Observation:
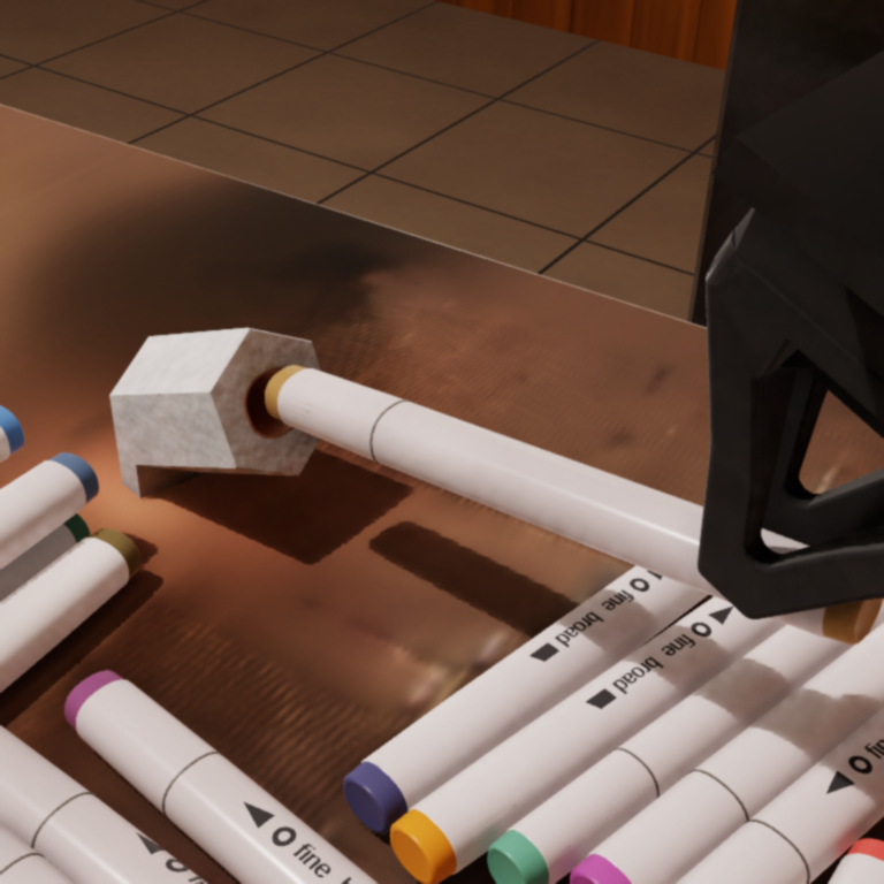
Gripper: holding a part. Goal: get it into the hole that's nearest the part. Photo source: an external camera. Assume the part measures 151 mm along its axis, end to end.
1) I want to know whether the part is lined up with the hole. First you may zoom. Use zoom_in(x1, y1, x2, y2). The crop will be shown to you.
zoom_in(100, 270, 410, 580)
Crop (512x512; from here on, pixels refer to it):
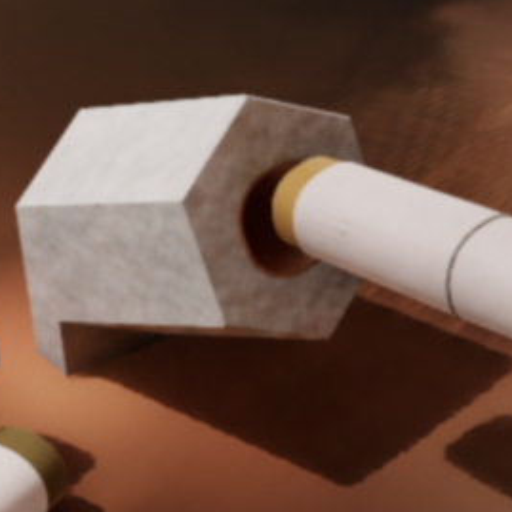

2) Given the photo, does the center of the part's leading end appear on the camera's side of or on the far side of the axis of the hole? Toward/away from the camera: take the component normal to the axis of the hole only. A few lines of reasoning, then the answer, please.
Leading end at [303, 198], hole at [289, 219]
Gap along the axis ≈ 5.9 mm
Pushed straight in, it lands at [279, 198]
Its miss has a component of 9.1 px towards the camera
Scale that way ≈ 5.31 px/mm
Offset = 9.1 / 5.31 = 1.7 mm
=> Camera's side

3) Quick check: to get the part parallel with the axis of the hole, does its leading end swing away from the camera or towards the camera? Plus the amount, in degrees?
Away, 8°

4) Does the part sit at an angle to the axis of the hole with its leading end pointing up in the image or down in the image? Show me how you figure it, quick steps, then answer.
Leading end at [303, 198]
30 mm back along its center line: [454, 255]
If it were straight, that would be at [438, 193]
The difference has a component of 62.0 px down in the image
At about 7.17 px/mm, that's 62.0 / 7.17 = 8.6 mm
Its rear end leans asin(8.6 / 30) = 17° that way, so its leading end points up in the image
=> Up

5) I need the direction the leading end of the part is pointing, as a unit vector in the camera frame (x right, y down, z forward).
[-0.77, -0.29, 0.57]

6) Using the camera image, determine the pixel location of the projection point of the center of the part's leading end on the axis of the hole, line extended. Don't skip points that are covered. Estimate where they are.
[313, 218]
